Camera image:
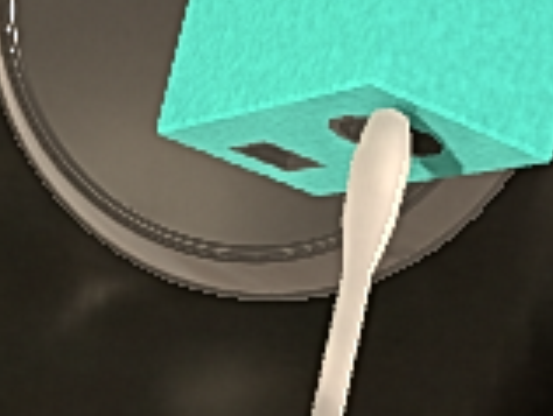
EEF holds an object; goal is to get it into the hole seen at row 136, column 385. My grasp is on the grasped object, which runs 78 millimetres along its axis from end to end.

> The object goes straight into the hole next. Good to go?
Not yet. Swing the object's tail end 16° away from the camera, pivoting on its leading end. Shift the object 9 mm away from the camera. Then guide it straight in.
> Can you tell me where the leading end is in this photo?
[392, 108]
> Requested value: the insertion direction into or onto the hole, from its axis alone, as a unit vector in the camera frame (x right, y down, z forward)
[0.23, -0.97, 0.11]
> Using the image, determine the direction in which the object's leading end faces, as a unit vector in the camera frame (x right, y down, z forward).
[0.20, -0.91, 0.37]
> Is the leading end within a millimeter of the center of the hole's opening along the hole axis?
yes
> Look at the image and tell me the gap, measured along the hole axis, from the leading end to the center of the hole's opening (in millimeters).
0 mm
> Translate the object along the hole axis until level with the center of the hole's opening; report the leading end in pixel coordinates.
[392, 107]
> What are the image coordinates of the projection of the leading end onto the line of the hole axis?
[384, 138]
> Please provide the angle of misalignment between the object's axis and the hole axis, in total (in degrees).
16°
